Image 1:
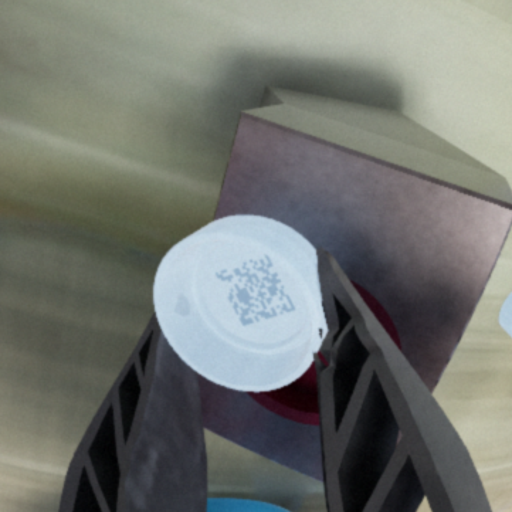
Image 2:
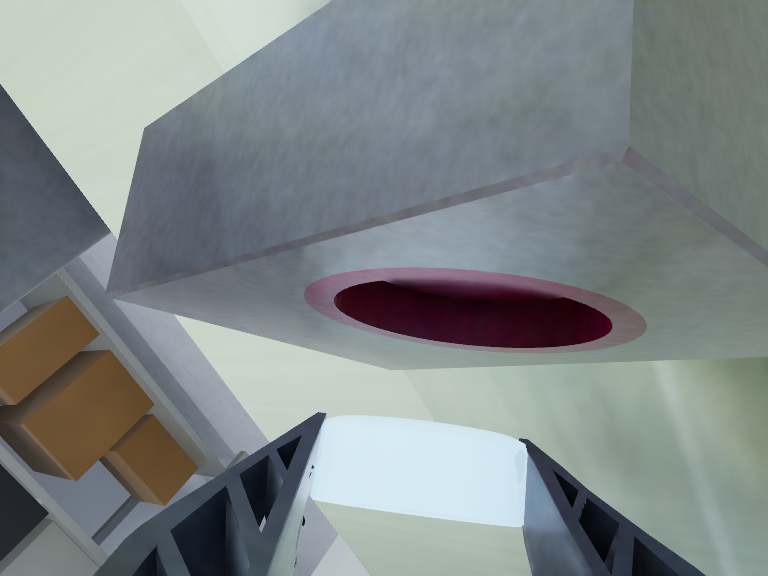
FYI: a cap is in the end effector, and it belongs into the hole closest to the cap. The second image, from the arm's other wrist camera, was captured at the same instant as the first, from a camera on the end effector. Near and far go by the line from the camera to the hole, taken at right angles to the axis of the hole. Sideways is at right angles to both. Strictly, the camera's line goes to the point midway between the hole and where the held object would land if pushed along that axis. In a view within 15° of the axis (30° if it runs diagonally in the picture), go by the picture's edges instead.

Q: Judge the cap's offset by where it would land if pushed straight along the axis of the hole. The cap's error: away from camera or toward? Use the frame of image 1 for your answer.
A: Toward the camera.
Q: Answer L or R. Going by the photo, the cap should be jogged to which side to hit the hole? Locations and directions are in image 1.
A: R
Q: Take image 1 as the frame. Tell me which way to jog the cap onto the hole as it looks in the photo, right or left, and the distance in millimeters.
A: Right, 16.7 millimeters
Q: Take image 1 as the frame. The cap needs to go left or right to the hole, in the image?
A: Right
